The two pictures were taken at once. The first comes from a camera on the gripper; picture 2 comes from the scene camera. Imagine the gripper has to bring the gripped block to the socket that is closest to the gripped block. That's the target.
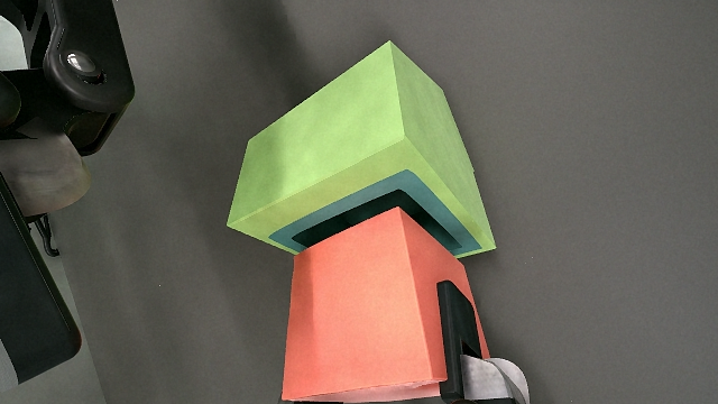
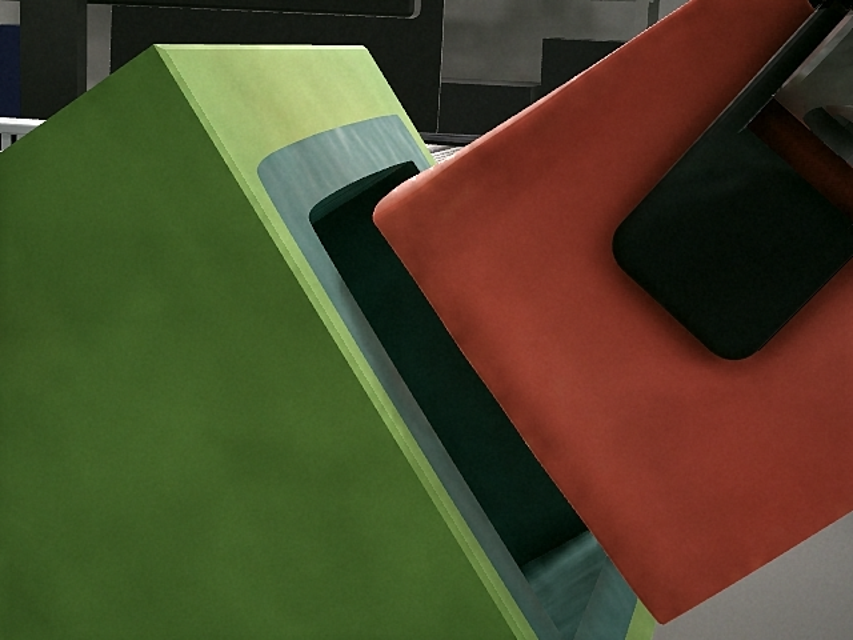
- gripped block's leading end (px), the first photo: (379, 259)
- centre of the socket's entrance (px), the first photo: (378, 242)
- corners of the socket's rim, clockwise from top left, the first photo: (283, 236), (401, 187), (463, 247), (364, 273)
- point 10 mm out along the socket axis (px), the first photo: (379, 261)
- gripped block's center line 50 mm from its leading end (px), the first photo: (387, 378)
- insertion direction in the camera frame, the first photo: [-0.02, -0.83, 0.55]
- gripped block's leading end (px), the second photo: (536, 369)
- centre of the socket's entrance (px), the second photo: (481, 373)
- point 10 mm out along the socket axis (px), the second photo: (540, 338)
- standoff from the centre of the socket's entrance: 7.7 mm
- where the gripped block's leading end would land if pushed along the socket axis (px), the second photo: (490, 396)
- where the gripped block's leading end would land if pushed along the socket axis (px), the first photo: (378, 245)

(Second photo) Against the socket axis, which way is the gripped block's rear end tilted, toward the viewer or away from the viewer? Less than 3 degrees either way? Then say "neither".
neither

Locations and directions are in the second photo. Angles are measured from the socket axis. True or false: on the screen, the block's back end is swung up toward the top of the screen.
True

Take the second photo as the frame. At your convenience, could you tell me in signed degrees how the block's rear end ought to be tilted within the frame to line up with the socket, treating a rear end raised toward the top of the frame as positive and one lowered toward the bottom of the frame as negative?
-4°

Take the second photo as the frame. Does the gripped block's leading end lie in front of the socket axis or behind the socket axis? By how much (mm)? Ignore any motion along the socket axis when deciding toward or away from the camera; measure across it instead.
in front, 1.8 mm

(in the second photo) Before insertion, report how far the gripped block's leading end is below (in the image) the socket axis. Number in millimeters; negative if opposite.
3.5

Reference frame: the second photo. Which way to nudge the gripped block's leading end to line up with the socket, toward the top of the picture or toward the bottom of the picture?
up

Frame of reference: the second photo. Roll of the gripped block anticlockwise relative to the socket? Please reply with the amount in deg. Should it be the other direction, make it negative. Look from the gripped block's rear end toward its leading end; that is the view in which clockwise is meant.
1
